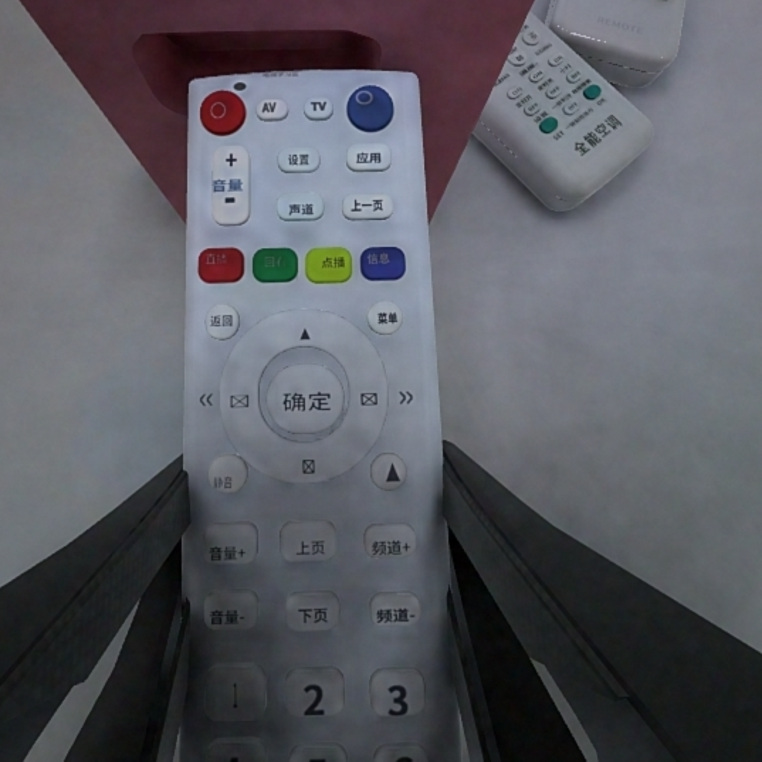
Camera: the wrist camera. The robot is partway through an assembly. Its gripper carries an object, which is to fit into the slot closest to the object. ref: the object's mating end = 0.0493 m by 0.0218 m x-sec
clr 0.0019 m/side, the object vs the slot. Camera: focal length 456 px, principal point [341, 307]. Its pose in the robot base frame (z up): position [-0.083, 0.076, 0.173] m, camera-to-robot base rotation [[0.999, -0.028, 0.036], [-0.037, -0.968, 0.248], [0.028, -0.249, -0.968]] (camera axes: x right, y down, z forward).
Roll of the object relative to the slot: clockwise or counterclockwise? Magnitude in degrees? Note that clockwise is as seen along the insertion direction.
counterclockwise, 1°

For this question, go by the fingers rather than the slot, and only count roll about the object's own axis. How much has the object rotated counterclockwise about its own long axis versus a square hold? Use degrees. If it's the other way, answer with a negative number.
2

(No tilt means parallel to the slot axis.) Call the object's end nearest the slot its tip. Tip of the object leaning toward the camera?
Yes

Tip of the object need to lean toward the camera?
No

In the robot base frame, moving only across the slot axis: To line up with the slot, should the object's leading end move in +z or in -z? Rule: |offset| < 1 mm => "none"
none

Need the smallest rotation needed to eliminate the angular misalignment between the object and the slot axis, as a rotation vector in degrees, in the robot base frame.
[-6, 0, 0]

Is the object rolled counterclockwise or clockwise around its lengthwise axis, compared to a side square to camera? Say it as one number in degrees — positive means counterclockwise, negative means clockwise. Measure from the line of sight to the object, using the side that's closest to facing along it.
4

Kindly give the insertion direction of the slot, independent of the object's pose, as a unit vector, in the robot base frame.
[0.00, 1.00, 0.00]

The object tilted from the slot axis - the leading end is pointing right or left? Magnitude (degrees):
left, 1°

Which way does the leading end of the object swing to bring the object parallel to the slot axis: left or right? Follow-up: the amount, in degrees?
right, 1°
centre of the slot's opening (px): [262, 77]
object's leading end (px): [305, 89]
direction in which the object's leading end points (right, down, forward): [-0.03, -0.99, 0.14]
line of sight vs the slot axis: 49°
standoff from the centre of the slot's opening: 3.1 mm
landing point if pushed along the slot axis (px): [305, 77]
